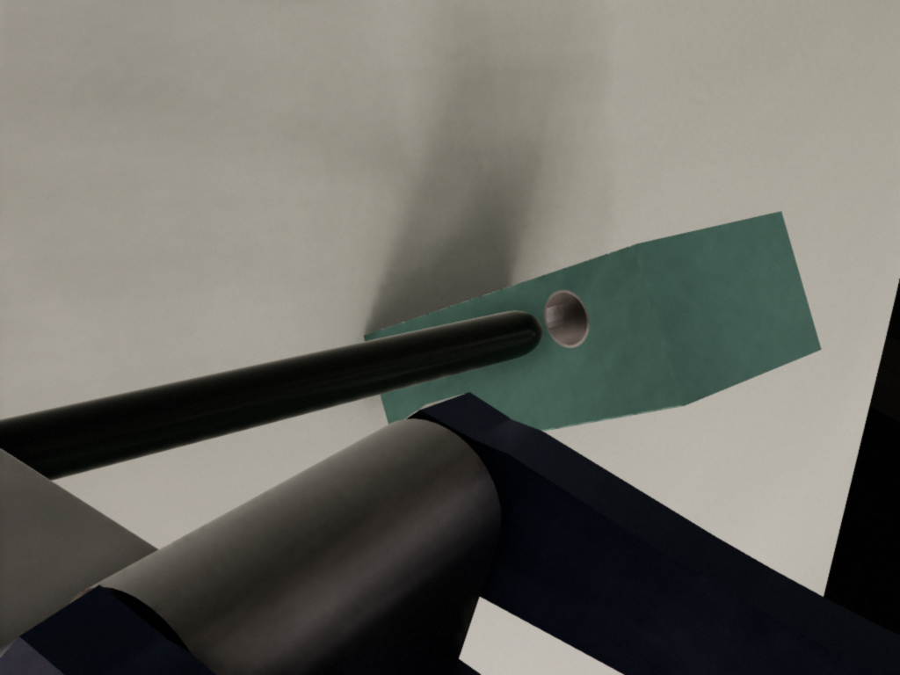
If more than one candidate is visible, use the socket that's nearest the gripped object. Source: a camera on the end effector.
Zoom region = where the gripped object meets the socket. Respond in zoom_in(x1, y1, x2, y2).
zoom_in(400, 180, 640, 420)
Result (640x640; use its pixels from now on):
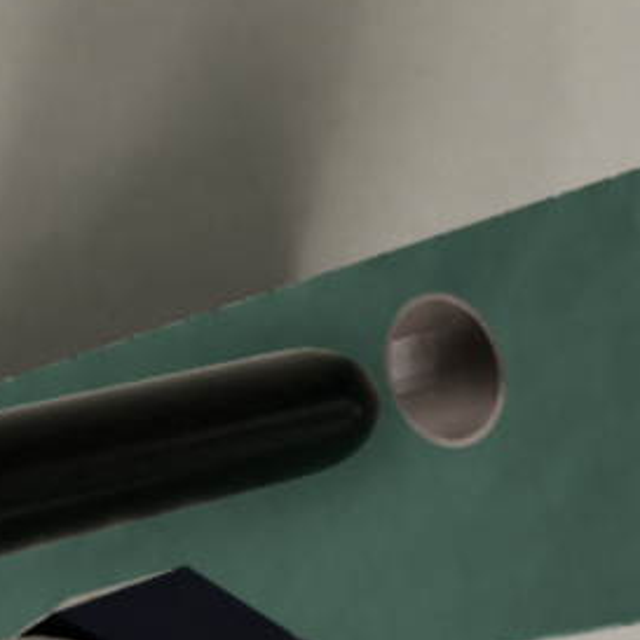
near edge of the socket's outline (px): (496, 355)
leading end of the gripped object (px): (362, 397)
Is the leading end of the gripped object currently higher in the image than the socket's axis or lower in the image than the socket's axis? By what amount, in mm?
0 mm
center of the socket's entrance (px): (443, 370)
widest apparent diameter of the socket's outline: 143 px
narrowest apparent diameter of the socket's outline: 105 px
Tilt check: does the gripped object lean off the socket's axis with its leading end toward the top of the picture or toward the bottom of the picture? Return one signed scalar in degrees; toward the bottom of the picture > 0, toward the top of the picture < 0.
+2
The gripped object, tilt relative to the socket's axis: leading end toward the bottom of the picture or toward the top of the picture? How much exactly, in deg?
down, 2 degrees
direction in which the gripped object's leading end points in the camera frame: [0.65, -0.15, 0.74]
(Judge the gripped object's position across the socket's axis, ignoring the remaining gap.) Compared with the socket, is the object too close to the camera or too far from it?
Too far
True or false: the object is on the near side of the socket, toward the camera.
False
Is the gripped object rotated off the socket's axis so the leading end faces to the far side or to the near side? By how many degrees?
far side, 7 degrees
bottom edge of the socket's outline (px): (463, 439)
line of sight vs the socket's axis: 42 degrees
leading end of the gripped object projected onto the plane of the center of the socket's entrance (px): (420, 380)
